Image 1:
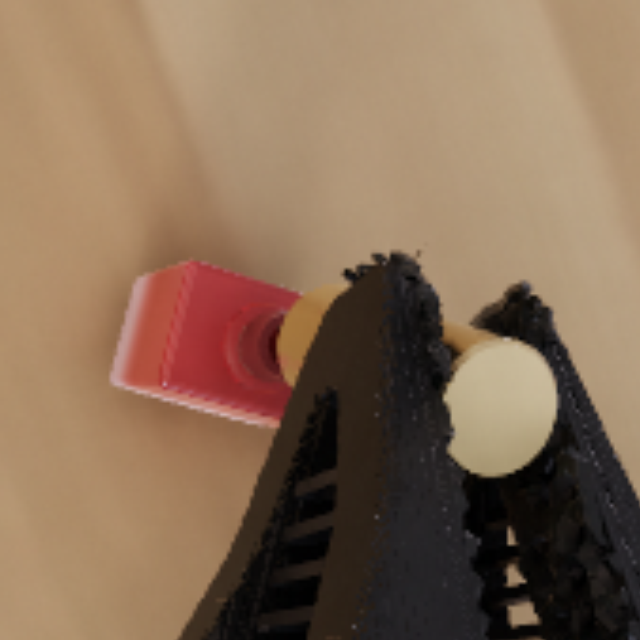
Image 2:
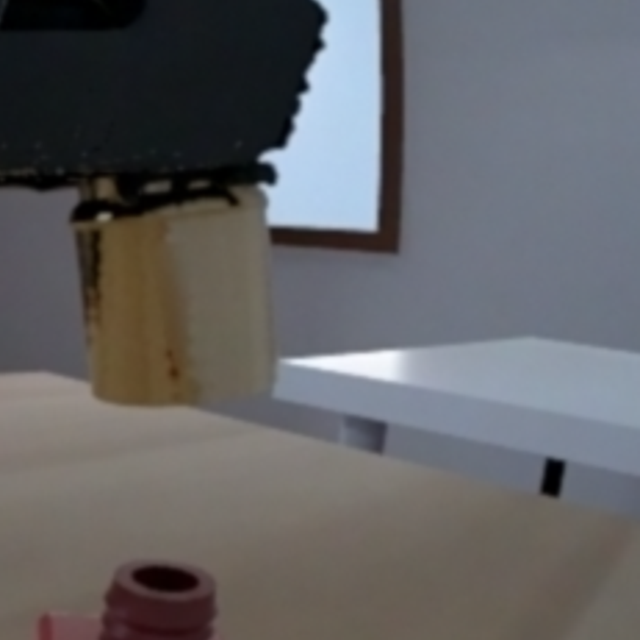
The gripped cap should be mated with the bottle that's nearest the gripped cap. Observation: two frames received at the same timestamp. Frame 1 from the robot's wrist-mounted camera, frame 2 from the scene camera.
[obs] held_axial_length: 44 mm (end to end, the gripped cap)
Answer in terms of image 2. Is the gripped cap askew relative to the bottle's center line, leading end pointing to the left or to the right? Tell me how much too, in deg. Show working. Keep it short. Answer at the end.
Leading end at [185, 382]
10 mm back along its center line: [175, 271]
If it were straight, that would be at [194, 270]
The difference has a component of 19.5 px to the left
At about 11.18 px/mm, that's 19.5 / 11.18 = 1.7 mm
Its back end leans asin(1.7 / 10) = 10° that way, so its leading end points to the right
=> 10° right
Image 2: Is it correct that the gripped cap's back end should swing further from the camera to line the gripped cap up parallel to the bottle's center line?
yes
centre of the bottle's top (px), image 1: [288, 346]
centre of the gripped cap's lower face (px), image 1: [336, 345]
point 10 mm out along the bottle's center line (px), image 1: [313, 344]
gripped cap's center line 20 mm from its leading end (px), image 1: [399, 371]
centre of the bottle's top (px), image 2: [165, 578]
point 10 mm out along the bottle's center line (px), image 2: [179, 477]
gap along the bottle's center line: 18.7 mm
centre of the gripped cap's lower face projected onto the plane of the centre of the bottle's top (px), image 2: [161, 577]
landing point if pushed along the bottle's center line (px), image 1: [287, 348]
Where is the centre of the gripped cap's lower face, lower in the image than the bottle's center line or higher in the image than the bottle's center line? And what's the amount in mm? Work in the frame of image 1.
0.3 mm lower
